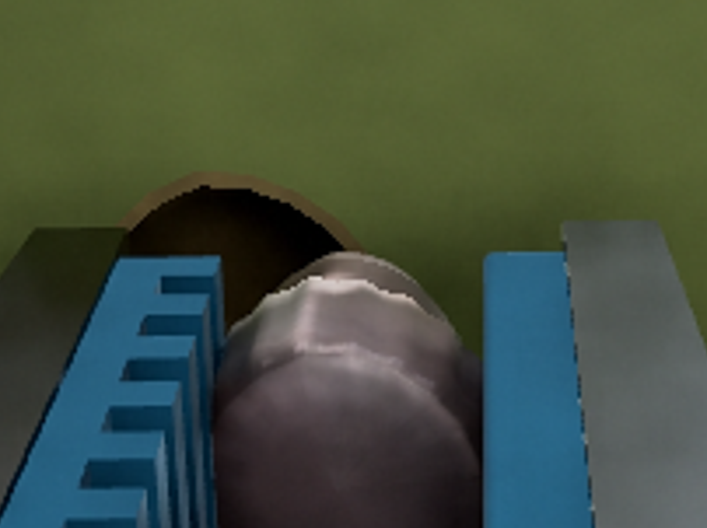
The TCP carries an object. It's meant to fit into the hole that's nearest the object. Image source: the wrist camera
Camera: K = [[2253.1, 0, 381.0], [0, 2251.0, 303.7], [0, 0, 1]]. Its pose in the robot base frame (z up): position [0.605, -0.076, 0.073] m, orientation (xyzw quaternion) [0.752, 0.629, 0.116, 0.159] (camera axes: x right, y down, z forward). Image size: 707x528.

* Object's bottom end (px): (355, 332)
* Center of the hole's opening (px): (233, 322)
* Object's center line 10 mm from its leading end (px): (343, 438)
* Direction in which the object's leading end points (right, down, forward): [0.03, -0.39, 0.92]
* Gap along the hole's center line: 7 mm
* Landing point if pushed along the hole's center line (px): (361, 268)

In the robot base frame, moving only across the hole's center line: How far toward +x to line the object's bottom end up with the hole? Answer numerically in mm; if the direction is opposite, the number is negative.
+2

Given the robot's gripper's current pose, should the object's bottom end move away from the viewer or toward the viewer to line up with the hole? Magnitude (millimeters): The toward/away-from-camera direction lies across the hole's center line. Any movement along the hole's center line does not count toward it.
4 mm away

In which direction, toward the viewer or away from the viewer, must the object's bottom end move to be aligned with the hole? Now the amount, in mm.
4 mm away

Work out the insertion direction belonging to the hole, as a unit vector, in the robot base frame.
[0.00, 0.00, -1.00]

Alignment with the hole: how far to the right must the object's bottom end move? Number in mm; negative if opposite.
-5

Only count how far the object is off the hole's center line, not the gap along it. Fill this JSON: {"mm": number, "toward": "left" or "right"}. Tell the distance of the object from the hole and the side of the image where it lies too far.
{"mm": 5, "toward": "right"}

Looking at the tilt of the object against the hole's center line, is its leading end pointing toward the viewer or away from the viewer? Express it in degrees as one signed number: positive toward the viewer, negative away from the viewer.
0

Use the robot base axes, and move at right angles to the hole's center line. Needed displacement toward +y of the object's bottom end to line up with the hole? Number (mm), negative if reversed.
-6

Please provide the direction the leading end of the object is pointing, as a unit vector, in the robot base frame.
[0.00, 0.01, -1.00]
